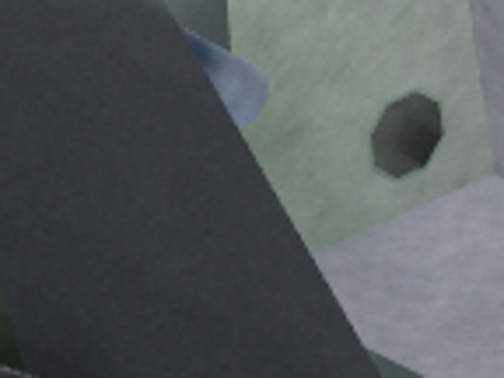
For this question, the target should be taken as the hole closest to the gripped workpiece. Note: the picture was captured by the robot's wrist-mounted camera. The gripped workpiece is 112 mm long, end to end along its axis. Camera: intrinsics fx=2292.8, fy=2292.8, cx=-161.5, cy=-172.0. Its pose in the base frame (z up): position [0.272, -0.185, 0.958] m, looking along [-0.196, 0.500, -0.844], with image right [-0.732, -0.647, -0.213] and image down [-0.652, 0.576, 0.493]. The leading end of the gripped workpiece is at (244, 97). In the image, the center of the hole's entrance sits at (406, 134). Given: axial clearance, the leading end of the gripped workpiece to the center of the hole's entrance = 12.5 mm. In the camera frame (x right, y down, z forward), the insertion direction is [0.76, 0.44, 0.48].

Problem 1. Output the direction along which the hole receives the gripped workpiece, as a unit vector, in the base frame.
[-0.94, 0.00, -0.35]
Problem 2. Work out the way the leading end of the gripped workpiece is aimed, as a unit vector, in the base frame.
[-0.94, -0.06, -0.32]
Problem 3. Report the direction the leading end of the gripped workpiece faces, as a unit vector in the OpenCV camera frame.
[0.80, 0.42, 0.43]
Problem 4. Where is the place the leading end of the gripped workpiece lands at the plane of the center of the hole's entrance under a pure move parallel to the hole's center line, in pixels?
(366, 165)
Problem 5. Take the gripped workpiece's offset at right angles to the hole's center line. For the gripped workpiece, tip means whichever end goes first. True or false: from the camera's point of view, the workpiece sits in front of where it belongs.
False
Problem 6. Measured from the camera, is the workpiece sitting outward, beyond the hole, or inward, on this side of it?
Outward
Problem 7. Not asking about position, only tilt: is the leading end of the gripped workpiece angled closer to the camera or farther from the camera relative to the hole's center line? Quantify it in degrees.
Closer, 3°
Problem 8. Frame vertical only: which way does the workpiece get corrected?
Toward the top
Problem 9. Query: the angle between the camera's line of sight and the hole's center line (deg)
46°
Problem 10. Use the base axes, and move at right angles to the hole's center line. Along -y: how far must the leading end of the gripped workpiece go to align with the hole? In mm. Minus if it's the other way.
3.7
